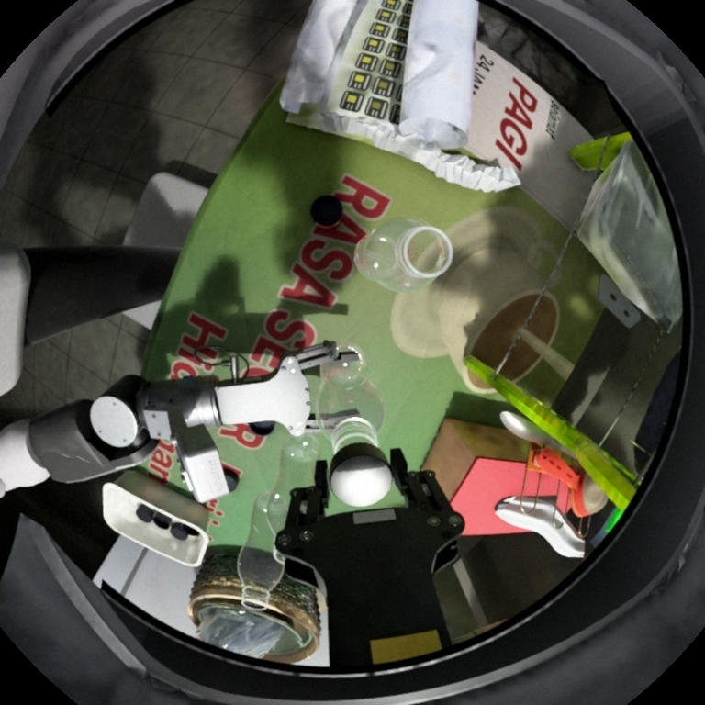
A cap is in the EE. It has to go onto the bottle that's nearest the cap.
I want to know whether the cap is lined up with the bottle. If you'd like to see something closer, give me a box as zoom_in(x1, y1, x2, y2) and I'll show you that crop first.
zoom_in(310, 380, 430, 500)
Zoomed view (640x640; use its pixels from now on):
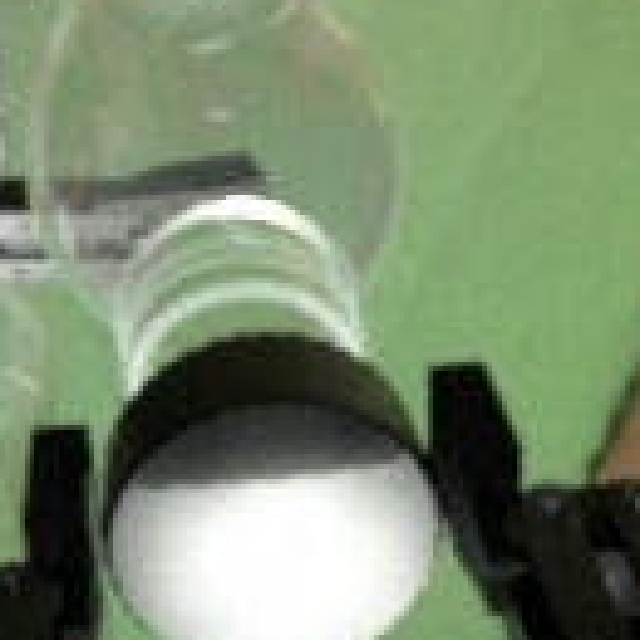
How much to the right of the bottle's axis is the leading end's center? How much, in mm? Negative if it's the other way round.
0.3
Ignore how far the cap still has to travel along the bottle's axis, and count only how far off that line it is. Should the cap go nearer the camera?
No
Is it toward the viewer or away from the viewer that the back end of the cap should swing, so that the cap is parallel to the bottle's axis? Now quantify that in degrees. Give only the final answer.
8.4° away
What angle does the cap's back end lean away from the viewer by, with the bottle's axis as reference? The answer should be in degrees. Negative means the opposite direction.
-8.4
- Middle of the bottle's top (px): (247,387)
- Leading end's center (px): (262,471)
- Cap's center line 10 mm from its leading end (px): (269,511)
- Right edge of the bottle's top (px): (368,368)
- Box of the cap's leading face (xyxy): [102, 330, 420, 599]
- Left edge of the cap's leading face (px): (104,493)
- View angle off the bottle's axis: 35.6°
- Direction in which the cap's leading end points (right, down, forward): [-0.06, -0.14, 0.99]
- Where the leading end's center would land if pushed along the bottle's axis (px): (248,377)
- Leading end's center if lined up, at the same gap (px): (262,481)
